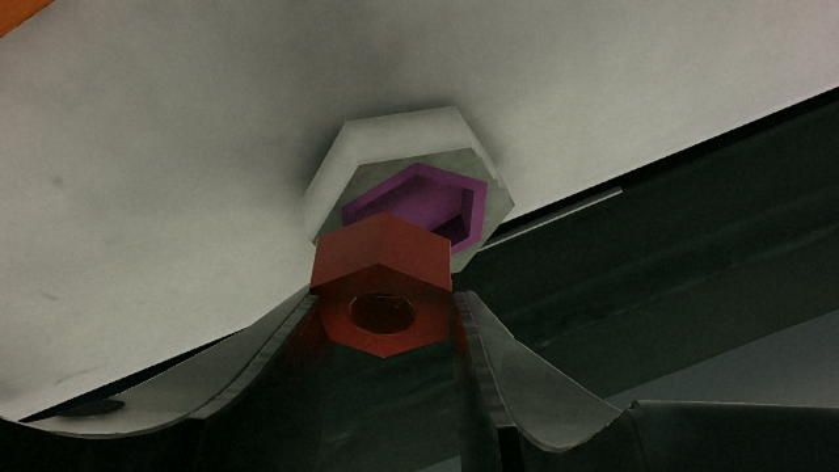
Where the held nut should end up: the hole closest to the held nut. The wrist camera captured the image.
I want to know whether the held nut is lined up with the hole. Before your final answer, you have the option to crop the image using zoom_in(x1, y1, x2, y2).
zoom_in(110, 70, 480, 440)
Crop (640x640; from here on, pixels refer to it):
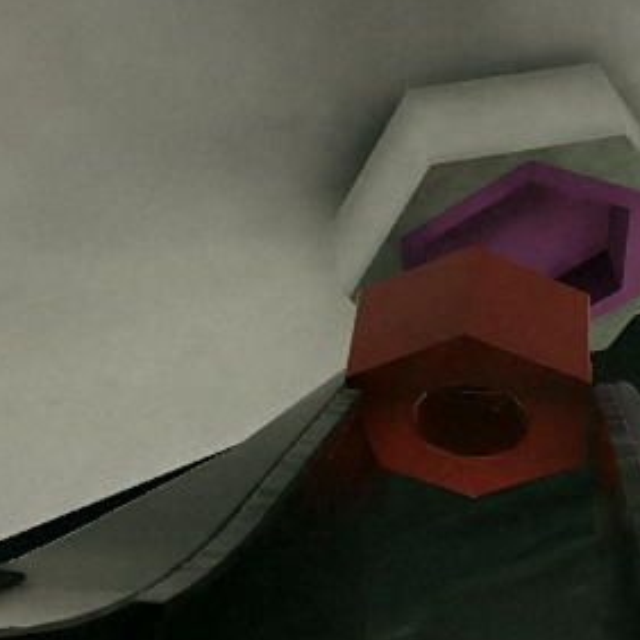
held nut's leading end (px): (475,334)
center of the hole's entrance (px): (528,267)
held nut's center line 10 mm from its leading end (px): (471,396)
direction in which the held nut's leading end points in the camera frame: [0.02, -0.73, 0.69]
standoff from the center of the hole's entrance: 14.9 mm
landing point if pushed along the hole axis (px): (453,252)
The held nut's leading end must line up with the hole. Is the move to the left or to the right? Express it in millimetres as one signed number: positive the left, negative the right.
-9.3
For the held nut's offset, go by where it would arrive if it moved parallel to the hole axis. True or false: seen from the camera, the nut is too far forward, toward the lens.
True
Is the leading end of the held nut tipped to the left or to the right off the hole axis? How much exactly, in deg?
15° right
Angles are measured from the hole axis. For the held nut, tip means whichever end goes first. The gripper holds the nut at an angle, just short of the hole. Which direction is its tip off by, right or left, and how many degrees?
Right, 15 degrees
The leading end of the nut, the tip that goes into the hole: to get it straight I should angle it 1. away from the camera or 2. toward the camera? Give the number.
2
